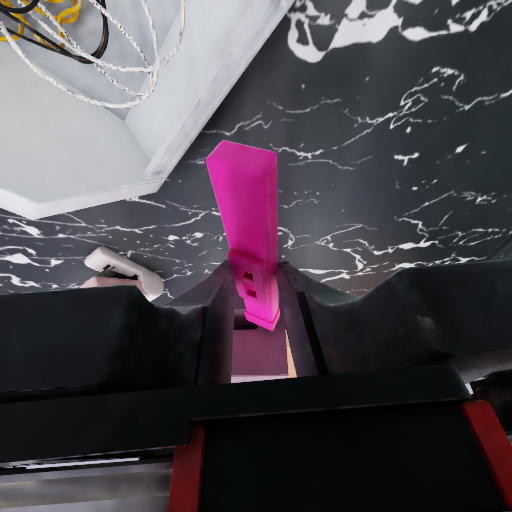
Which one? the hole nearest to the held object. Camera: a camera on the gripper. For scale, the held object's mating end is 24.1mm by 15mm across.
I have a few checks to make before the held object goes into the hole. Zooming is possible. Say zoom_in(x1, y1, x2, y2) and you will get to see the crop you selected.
zoom_in(200, 220, 350, 370)
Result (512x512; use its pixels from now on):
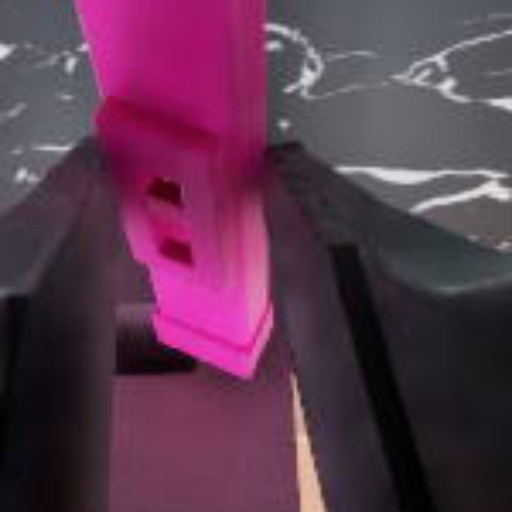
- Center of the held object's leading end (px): [215, 333]
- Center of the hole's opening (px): [141, 338]
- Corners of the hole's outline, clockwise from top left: [88, 306], [197, 302], [197, 373], [82, 376]
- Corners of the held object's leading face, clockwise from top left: [183, 287], [273, 325], [248, 382], [156, 341]
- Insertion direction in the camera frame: [0.10, 0.63, 0.77]
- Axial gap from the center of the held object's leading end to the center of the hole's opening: 7.7 mm
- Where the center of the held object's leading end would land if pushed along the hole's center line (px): [217, 347]

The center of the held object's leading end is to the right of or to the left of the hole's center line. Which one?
Right

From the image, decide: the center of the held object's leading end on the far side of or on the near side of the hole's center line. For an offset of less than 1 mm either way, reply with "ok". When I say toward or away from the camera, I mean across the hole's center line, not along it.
Near side

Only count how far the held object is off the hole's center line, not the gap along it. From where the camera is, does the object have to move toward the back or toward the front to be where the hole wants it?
back

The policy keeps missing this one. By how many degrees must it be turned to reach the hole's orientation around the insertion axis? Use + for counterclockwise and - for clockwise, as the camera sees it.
25.4°

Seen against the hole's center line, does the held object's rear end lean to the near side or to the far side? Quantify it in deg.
6.2° to the near side

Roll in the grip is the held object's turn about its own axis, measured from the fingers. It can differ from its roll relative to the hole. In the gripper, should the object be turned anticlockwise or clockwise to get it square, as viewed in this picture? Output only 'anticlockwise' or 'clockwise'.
anticlockwise

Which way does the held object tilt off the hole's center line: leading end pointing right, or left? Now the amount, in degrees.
0.2° left
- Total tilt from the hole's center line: 6.2°
